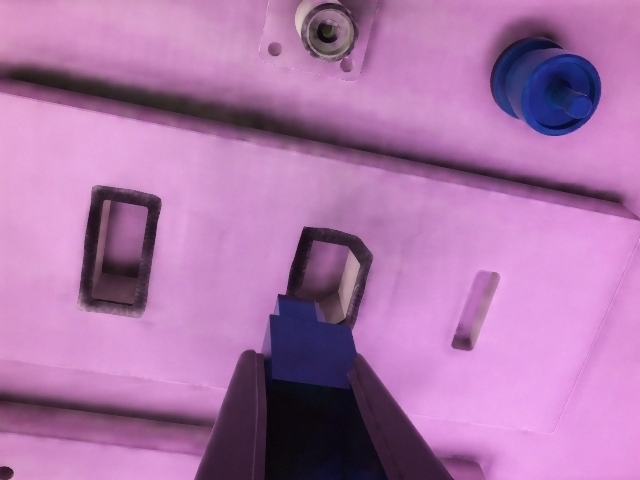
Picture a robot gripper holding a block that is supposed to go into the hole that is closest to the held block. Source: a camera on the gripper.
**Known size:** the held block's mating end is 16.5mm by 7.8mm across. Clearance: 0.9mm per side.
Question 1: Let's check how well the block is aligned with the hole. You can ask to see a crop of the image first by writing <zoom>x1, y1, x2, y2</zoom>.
<zoom>80, 140, 420, 480</zoom>
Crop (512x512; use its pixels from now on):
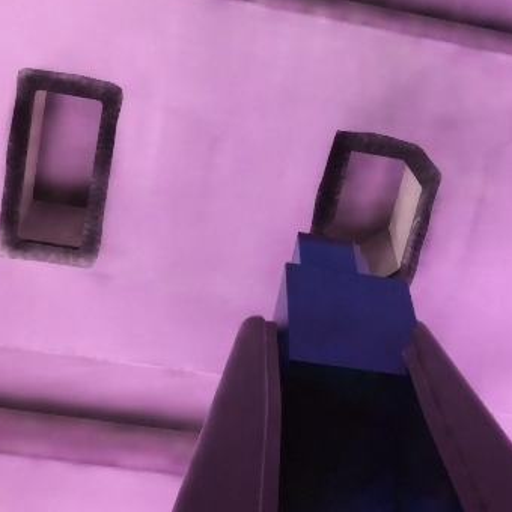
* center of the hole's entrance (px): (372, 225)
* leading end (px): (318, 304)
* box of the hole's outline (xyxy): [320, 152, 421, 289]
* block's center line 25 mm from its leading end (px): (333, 459)
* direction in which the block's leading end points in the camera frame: [-0.09, -0.41, 0.91]
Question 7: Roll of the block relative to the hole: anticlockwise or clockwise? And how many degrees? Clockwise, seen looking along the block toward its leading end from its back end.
anticlockwise, 0.7°
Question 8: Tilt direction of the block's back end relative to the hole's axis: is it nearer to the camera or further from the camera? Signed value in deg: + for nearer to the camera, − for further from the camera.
0.1
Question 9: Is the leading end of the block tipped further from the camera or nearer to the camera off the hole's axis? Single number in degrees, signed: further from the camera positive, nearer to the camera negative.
0.1
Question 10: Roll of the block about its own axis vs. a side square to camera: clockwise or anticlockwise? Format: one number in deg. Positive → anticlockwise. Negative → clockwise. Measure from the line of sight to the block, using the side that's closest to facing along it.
-16.5
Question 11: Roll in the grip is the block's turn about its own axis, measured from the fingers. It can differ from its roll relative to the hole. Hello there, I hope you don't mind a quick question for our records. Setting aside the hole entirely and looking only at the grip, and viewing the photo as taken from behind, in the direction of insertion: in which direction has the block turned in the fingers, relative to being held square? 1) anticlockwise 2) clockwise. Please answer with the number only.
2
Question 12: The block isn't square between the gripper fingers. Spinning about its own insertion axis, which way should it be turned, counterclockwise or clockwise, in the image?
counterclockwise
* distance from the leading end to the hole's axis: 7.5 mm
